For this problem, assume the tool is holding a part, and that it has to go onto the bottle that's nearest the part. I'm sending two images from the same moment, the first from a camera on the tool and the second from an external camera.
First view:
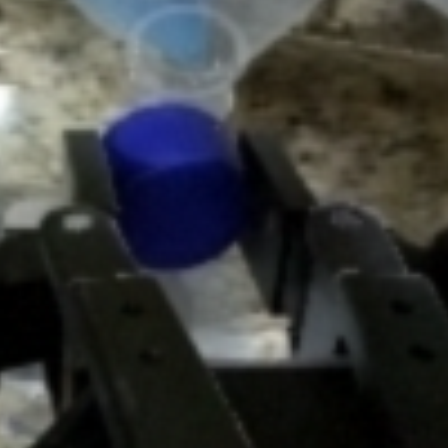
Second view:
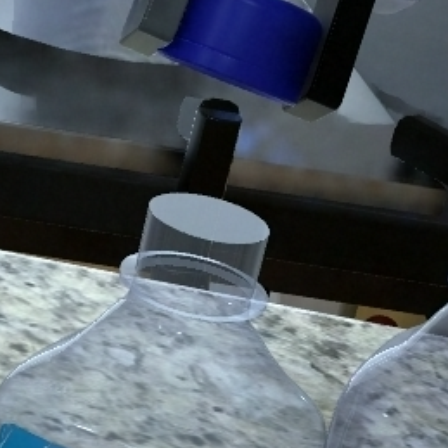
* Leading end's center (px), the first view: [163, 164]
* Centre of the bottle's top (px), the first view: [179, 98]
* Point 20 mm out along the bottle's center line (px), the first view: [172, 166]
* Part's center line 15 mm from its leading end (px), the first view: [173, 211]
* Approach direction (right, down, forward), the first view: [0.14, -0.81, 0.57]
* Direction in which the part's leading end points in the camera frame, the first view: [-0.06, -0.62, 0.78]
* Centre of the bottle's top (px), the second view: [209, 217]
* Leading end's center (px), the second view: [223, 79]
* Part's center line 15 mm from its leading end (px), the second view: [251, 9]
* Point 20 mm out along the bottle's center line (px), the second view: [232, 125]
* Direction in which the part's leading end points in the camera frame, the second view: [-0.36, 0.93, 0.01]
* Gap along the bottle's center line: 26.4 mm
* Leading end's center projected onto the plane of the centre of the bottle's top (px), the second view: [193, 199]
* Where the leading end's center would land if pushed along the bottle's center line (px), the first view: [174, 72]

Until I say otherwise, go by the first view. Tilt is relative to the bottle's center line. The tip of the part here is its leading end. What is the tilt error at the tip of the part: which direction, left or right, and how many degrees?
Left, 11.2°

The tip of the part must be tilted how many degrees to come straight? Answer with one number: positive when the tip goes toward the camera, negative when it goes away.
+16.9°

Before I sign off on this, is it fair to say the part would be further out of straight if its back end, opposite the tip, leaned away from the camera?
No

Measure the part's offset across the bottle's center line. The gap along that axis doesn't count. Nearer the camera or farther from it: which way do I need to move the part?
Farther from it.

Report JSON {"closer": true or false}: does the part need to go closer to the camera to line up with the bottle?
{"closer": false}

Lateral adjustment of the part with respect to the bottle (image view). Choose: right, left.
Right

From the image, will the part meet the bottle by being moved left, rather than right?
No

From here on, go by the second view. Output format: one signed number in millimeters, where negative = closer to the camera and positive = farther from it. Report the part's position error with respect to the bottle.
8.4

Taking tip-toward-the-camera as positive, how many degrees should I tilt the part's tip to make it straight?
-18.9 degrees

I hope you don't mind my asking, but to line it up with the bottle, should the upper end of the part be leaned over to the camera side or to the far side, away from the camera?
Camera side
